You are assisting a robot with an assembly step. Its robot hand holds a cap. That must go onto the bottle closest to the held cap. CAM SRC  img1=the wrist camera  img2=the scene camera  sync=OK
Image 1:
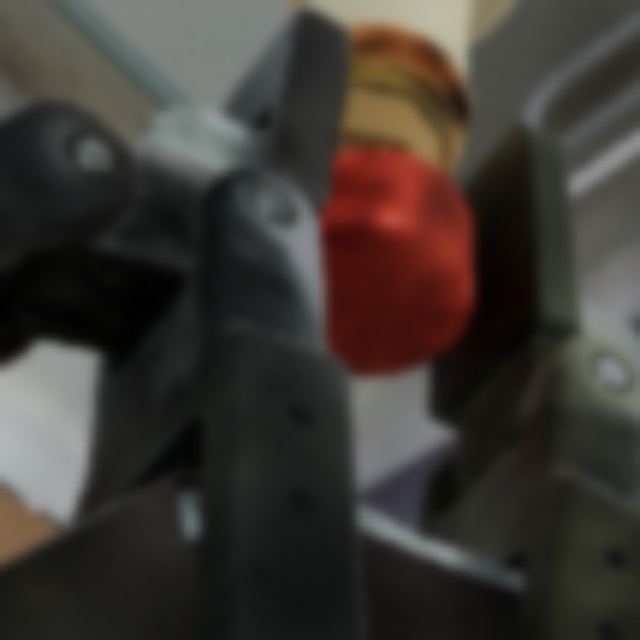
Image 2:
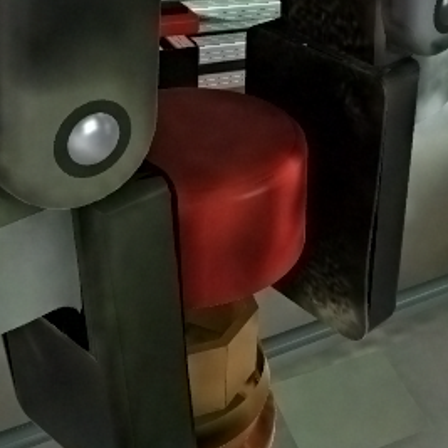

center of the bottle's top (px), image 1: [360, 193]
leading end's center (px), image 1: [370, 230]
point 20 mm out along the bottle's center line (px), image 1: [345, 289]
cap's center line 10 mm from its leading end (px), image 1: [365, 282]
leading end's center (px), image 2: [195, 238]
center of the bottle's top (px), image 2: [175, 304]
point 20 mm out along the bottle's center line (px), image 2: [175, 166]
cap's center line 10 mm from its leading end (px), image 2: [192, 163]
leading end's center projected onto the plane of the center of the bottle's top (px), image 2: [194, 320]
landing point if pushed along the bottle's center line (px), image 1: [377, 173]
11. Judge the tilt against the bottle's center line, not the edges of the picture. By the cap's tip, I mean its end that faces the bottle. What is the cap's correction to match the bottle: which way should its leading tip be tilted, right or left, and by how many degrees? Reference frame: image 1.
Right, 2 degrees
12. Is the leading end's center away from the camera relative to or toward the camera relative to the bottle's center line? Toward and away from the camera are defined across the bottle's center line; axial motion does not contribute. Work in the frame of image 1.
toward
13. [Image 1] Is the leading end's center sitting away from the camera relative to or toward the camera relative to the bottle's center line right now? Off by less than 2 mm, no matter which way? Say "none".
toward
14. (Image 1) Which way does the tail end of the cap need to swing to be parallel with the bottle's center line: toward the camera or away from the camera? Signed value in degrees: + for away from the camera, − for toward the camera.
-2
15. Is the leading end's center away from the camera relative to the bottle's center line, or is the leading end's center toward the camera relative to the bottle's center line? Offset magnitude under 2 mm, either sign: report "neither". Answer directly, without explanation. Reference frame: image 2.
toward
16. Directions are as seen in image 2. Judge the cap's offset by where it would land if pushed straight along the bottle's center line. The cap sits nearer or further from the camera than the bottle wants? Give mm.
Nearer, 3.2 mm.
